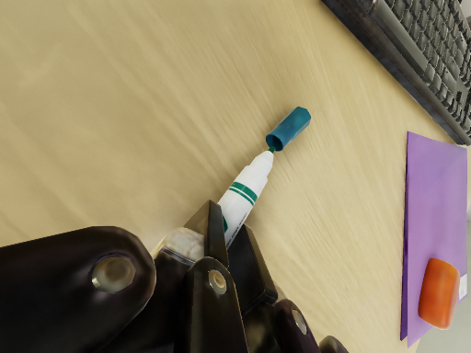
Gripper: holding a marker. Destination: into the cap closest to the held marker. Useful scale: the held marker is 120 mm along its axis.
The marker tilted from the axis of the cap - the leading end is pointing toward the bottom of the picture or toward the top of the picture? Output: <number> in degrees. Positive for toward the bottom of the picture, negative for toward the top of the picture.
-10
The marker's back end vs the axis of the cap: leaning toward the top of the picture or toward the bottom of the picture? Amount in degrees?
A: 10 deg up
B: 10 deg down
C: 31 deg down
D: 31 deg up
B
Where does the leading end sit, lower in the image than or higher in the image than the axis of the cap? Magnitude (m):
0.0018 m lower
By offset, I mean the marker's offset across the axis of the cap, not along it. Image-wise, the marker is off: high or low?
Low
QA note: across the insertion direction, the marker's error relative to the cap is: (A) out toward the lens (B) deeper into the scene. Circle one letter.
A
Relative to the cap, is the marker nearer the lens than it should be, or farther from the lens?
Nearer
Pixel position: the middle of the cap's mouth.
(274, 143)
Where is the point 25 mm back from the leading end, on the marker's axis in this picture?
(255, 175)
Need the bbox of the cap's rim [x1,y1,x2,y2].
[266, 135, 282, 150]
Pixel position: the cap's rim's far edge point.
(270, 147)
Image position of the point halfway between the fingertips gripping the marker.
(218, 226)
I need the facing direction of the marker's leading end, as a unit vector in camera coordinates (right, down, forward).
[0.55, -0.77, 0.33]
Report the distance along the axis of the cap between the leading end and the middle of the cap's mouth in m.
0.0036 m
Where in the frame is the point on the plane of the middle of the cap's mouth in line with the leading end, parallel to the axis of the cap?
(277, 143)
